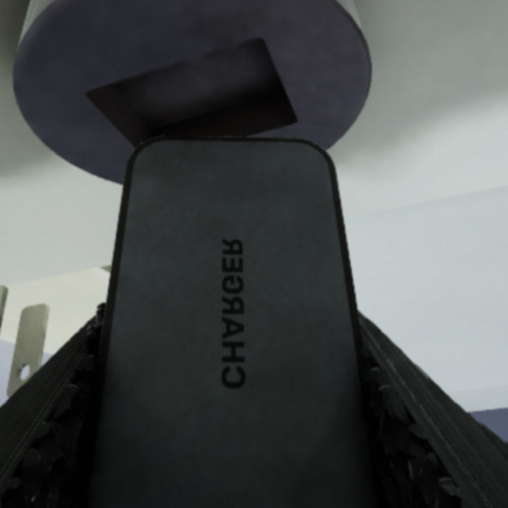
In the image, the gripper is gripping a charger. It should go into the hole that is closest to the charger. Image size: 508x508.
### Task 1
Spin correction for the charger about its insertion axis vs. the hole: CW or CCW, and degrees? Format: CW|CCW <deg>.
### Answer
CCW 22

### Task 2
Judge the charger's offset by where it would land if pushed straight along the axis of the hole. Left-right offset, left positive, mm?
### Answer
-6.4 mm

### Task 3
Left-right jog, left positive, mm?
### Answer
6.4 mm

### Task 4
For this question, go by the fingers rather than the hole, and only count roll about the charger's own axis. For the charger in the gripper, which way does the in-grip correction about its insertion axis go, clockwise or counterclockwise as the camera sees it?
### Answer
counterclockwise

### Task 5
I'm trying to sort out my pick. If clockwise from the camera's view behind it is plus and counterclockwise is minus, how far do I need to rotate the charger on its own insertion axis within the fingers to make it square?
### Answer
-2°

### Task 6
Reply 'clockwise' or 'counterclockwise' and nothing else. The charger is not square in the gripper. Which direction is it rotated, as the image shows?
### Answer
clockwise

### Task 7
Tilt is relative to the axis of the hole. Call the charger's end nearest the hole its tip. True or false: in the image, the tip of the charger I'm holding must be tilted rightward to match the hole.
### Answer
False

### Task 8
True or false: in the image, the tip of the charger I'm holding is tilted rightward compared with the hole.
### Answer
True
